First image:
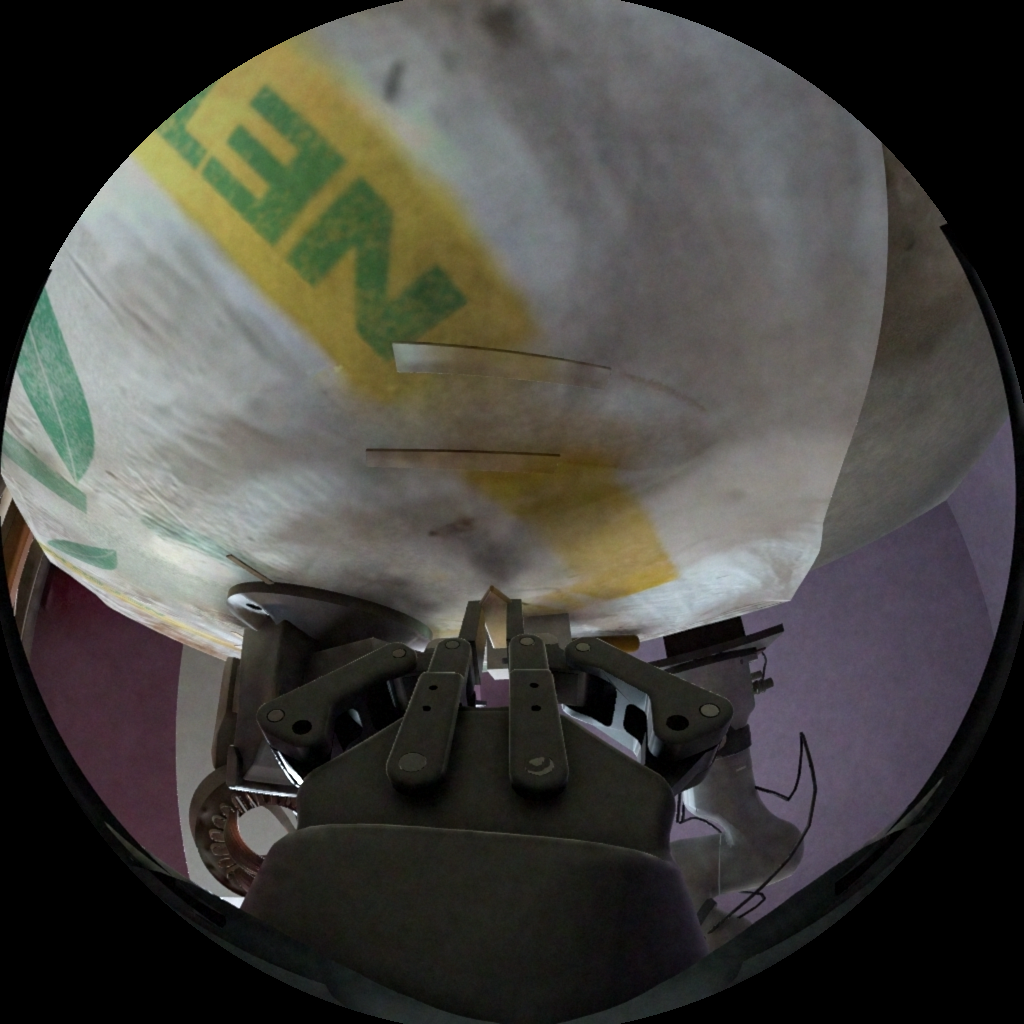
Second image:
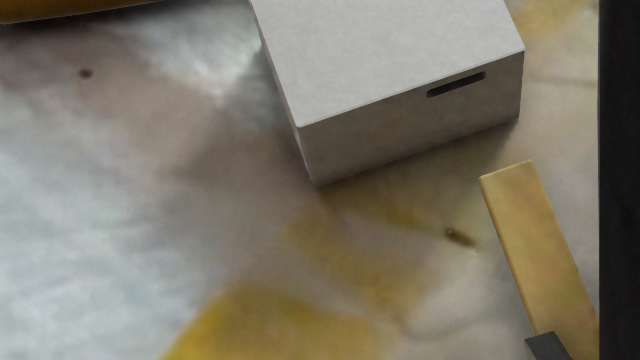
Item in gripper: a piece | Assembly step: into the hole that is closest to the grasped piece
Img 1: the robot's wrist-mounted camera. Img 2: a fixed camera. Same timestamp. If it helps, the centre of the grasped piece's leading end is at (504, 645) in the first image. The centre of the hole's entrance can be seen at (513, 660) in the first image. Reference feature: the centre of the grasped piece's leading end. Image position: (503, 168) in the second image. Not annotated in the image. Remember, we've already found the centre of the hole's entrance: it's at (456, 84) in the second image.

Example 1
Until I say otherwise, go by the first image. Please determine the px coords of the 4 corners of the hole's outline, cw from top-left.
(501, 657), (524, 656), (525, 662), (501, 664)

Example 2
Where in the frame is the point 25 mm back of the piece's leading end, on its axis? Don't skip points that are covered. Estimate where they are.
(501, 630)

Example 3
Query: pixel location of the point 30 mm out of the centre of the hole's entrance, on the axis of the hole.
(509, 650)

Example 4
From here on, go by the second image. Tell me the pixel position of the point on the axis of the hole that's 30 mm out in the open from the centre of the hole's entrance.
(503, 194)

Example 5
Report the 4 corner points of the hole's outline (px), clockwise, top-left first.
(426, 90), (486, 70), (485, 78), (426, 99)

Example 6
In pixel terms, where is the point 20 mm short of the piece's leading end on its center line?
(535, 247)

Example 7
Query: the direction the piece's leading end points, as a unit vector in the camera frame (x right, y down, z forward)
[-0.30, -0.89, 0.33]

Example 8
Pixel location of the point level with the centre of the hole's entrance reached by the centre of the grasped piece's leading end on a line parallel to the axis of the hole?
(469, 89)

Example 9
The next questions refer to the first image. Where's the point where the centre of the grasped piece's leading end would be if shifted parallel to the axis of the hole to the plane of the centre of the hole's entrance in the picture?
(507, 653)

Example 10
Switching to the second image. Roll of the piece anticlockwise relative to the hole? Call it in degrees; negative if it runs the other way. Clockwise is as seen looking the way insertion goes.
-1

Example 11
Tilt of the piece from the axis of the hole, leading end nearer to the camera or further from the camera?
Nearer

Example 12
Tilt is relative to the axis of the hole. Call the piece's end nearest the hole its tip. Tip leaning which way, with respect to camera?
Toward the camera.

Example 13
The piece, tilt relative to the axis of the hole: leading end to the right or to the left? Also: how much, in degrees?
2 degrees right

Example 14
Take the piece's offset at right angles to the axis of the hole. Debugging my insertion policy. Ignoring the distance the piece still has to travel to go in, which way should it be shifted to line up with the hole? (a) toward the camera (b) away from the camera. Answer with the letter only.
a

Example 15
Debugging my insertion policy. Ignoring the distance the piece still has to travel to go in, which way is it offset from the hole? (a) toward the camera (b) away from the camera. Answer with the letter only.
b
